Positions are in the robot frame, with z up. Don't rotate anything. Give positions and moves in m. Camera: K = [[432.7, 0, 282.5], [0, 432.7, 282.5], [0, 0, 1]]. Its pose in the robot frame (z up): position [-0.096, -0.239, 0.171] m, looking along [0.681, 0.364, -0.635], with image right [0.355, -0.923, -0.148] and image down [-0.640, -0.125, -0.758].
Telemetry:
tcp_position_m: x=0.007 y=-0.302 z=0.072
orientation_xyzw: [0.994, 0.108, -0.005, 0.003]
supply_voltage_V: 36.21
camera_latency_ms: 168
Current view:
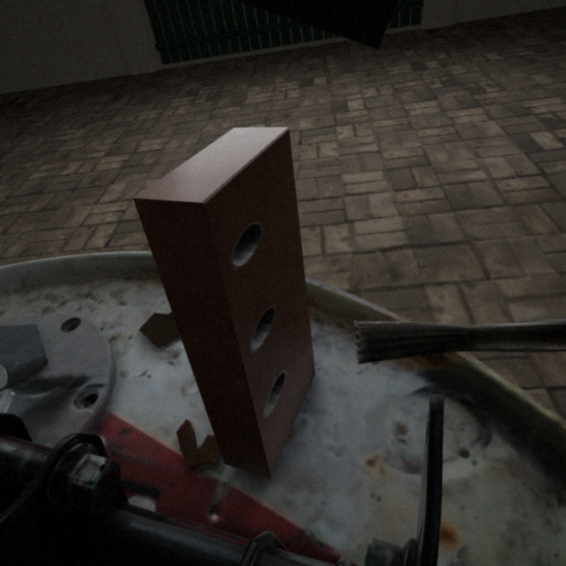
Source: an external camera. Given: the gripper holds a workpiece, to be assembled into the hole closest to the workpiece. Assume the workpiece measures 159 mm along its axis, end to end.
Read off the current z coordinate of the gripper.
0.072
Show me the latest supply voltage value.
36.21 V
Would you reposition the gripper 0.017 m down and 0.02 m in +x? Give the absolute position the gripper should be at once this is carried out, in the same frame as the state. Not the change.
x=0.027 y=-0.302 z=0.055
